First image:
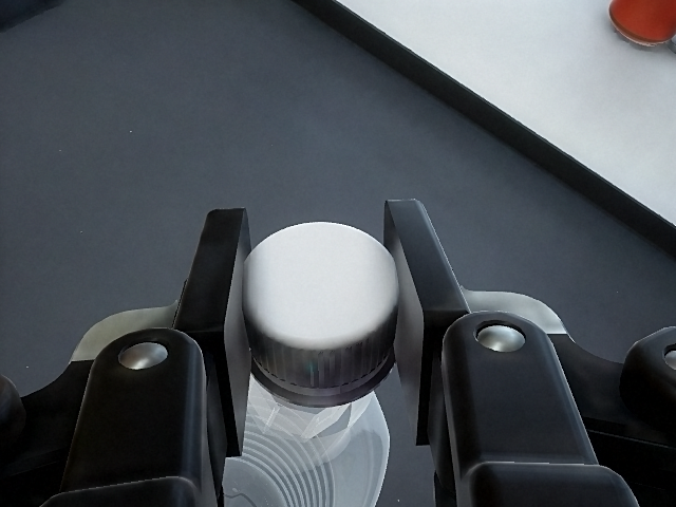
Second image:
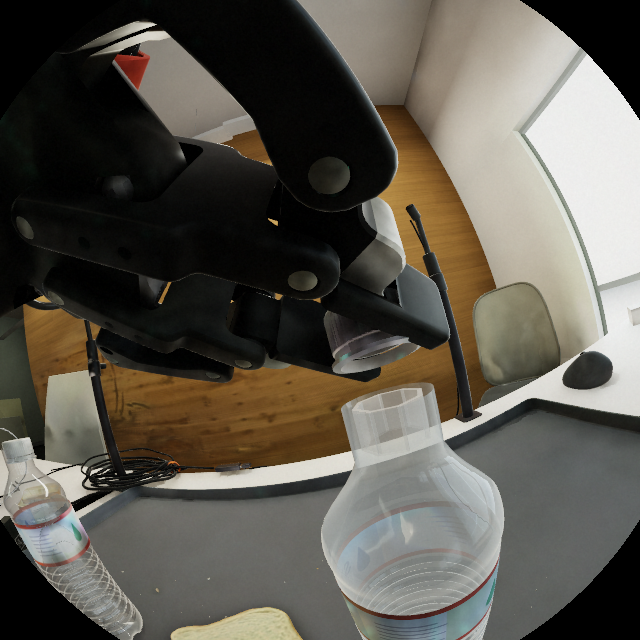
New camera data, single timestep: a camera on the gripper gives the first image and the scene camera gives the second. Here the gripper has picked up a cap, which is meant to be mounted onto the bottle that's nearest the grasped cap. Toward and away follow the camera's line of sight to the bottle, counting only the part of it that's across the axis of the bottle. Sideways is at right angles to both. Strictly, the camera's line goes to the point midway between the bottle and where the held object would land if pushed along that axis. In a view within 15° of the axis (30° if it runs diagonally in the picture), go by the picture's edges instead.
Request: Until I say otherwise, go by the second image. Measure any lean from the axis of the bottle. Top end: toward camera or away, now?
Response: away

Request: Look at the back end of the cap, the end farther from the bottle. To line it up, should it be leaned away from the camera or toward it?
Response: Toward it

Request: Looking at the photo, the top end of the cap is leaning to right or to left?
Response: left

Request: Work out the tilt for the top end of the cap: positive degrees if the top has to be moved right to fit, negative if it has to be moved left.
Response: +3°
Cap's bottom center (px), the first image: [321, 337]
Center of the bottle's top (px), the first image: [305, 366]
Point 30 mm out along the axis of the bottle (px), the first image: [345, 288]
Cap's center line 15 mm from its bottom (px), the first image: [319, 282]
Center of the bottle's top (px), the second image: [387, 399]
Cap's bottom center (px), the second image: [380, 359]
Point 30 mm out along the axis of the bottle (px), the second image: [361, 298]
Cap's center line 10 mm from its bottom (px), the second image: [369, 327]
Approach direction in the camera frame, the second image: [0.24, 0.96, -0.13]
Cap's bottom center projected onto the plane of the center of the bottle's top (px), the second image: [389, 398]
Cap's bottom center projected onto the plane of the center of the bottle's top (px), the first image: [307, 364]

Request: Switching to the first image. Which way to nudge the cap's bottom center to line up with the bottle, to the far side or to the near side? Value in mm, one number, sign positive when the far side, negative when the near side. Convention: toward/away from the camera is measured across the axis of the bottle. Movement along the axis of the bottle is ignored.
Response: 0

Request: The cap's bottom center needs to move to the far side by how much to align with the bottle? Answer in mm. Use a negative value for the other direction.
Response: 0
